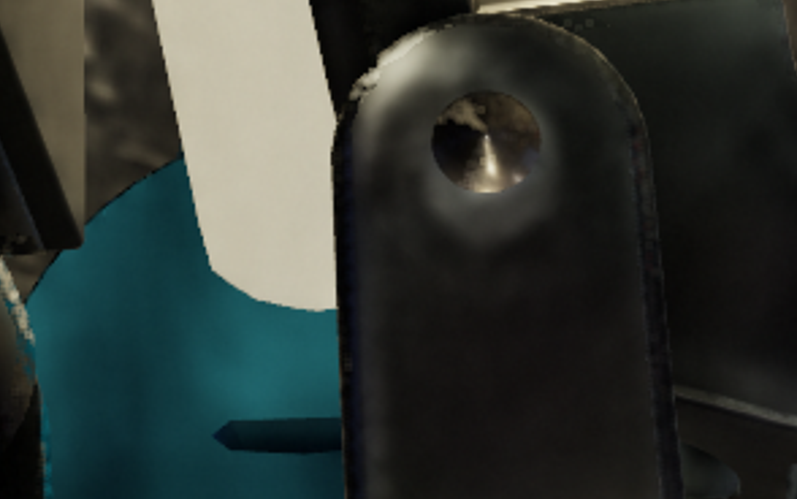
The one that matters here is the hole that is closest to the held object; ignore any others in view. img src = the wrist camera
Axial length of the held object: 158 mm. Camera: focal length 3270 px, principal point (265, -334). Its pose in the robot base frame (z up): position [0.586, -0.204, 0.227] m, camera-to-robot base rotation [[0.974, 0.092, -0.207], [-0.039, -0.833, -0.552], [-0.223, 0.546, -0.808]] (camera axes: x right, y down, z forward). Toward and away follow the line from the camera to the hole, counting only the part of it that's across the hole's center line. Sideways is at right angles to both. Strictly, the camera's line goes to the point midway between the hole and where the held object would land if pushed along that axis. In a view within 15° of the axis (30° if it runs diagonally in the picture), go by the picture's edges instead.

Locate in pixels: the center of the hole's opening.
(307, 436)
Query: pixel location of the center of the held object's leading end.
(320, 299)
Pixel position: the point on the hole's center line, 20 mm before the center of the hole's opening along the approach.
(269, 348)
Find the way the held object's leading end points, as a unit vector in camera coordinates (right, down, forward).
[0.13, 0.58, 0.81]
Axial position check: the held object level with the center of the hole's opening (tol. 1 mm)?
no
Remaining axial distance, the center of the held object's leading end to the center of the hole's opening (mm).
28 mm
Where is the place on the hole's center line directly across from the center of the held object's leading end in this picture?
(253, 310)
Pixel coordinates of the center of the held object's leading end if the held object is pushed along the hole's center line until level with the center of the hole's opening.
(368, 426)
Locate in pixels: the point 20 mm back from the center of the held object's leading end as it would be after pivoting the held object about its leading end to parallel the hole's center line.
(279, 188)
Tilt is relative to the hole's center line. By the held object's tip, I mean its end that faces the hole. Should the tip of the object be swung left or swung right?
It should be swung right.
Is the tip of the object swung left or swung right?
It's swung left.
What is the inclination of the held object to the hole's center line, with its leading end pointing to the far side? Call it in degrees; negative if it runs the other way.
-5
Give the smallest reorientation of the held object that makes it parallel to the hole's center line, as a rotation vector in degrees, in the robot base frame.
[6, 0, -1]
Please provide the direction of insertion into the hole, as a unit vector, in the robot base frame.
[0.00, -0.89, -0.46]
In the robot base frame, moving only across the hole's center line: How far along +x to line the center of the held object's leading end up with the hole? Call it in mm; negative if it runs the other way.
-4
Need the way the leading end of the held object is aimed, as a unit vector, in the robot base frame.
[0.01, -0.93, -0.36]
